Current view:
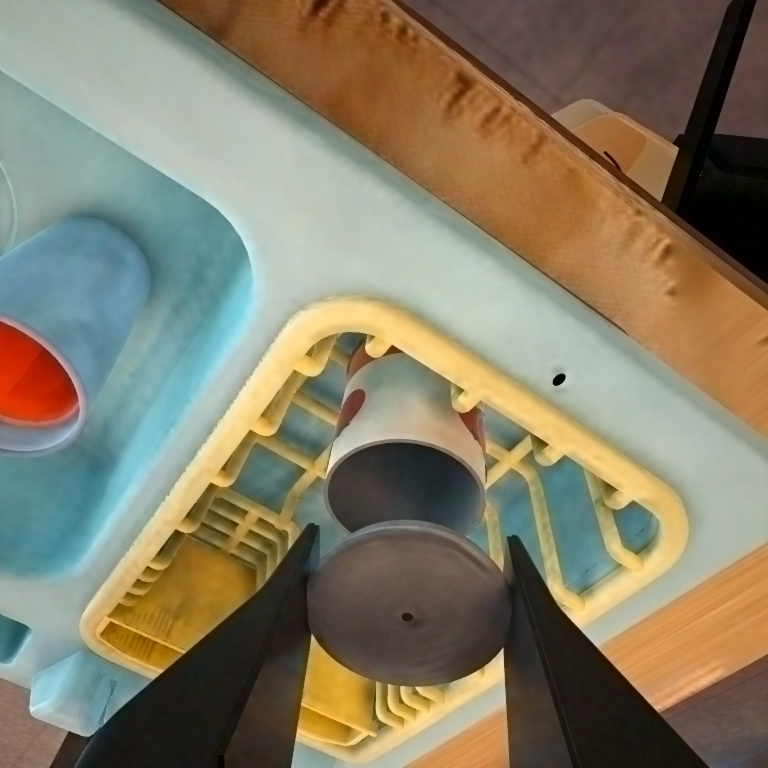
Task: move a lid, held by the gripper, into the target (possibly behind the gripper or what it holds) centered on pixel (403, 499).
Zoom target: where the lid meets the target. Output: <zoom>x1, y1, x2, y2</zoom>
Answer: <zoom>240, 310, 670, 740</zoom>
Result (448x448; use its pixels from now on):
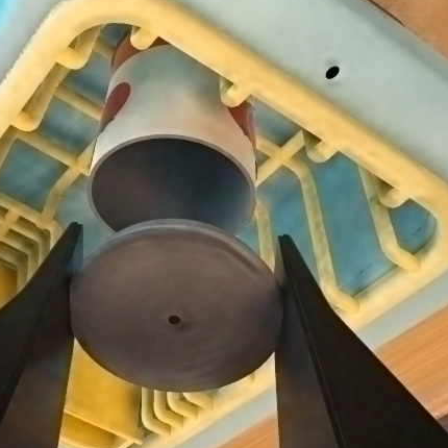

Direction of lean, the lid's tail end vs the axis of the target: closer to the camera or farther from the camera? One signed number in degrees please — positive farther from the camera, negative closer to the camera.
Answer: -9

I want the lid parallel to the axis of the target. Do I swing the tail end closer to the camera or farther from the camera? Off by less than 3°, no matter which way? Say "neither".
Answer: Farther

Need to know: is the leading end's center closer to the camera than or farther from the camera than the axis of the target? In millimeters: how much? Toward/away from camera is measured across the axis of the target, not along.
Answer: 7 mm closer

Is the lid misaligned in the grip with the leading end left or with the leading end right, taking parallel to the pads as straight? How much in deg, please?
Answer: 0°

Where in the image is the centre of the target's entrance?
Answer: (170, 197)

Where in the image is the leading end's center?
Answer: (176, 293)

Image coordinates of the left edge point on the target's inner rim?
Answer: (90, 190)

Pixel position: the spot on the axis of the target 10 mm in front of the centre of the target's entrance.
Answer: (168, 226)

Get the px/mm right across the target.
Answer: 3.8

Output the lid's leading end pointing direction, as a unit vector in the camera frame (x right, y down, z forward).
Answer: [0.08, -0.46, 0.88]

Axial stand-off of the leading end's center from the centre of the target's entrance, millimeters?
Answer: 35 mm

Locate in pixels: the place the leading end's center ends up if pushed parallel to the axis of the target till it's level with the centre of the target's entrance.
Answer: (183, 179)

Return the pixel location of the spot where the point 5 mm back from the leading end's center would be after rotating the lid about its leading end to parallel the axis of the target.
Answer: (175, 312)
